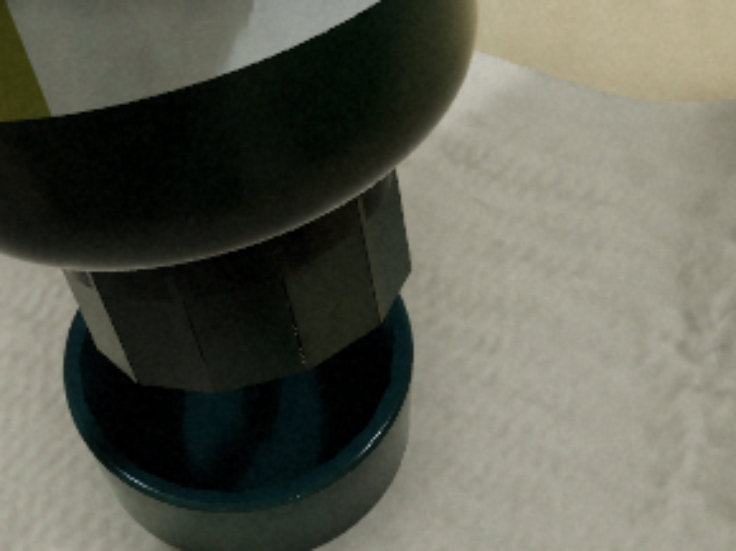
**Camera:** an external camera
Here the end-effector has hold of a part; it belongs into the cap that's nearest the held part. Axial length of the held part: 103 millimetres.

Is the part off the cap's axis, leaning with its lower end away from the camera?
no

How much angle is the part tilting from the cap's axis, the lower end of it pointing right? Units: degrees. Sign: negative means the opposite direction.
4

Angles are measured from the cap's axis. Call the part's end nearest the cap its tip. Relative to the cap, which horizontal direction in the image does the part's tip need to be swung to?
Left

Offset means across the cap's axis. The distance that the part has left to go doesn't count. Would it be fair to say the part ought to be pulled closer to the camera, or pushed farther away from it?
pulled

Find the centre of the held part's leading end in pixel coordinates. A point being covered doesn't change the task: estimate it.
(249, 285)

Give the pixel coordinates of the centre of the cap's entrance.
(236, 349)

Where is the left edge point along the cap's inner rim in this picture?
(80, 383)

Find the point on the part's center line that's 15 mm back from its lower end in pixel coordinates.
(207, 143)

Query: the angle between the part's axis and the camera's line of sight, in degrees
59

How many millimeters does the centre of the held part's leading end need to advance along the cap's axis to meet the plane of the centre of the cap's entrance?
8.8 mm

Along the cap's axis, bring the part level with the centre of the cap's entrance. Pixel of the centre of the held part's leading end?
(259, 335)
